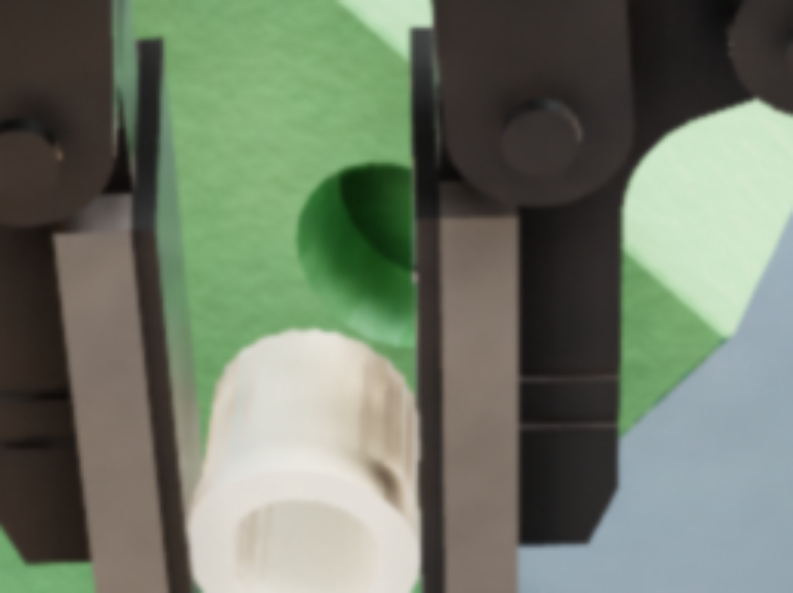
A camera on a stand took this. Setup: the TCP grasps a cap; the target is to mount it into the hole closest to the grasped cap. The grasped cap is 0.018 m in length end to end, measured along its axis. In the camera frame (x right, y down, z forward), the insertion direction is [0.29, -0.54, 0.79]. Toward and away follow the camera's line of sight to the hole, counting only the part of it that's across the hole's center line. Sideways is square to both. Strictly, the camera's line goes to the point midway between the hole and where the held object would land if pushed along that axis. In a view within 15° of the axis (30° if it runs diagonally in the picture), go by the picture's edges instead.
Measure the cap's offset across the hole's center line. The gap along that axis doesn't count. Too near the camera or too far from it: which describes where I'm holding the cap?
Too near the camera.

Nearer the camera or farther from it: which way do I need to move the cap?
Farther from it.

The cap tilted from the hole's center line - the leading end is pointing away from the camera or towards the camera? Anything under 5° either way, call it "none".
none

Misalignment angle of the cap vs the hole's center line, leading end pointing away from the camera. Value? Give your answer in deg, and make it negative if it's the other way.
-1

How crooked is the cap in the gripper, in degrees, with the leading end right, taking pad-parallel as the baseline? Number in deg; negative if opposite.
4
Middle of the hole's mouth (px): (397, 256)
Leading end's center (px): (315, 392)
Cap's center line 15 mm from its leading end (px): (302, 530)
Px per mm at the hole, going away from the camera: 10.8
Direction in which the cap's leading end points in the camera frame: [0.05, -0.67, 0.74]
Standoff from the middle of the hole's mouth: 28.1 mm
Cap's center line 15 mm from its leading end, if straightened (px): (249, 502)
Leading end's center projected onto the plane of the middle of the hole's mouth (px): (428, 207)
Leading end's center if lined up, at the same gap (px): (283, 443)
